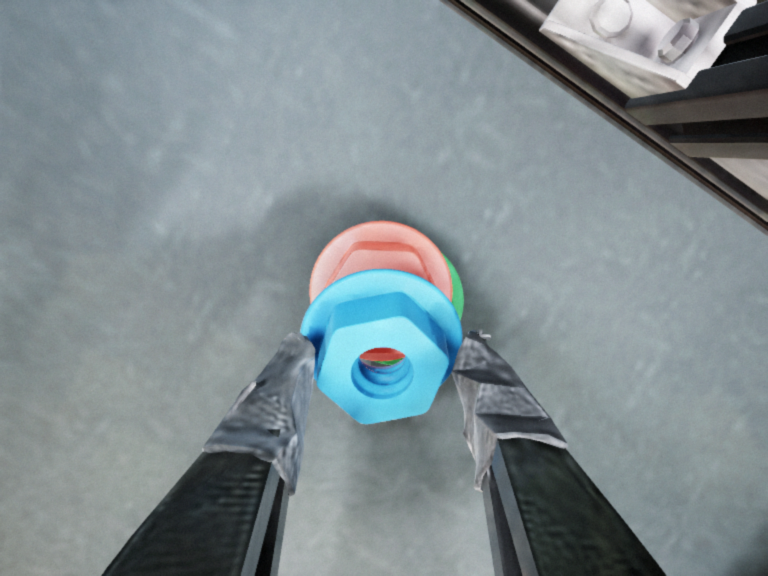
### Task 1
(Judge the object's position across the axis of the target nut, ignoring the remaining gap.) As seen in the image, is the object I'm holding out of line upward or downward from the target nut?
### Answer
downward

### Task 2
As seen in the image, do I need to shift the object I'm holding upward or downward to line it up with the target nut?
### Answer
upward

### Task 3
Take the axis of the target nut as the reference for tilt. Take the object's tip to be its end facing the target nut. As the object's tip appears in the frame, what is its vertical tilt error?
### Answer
Tip tilted up
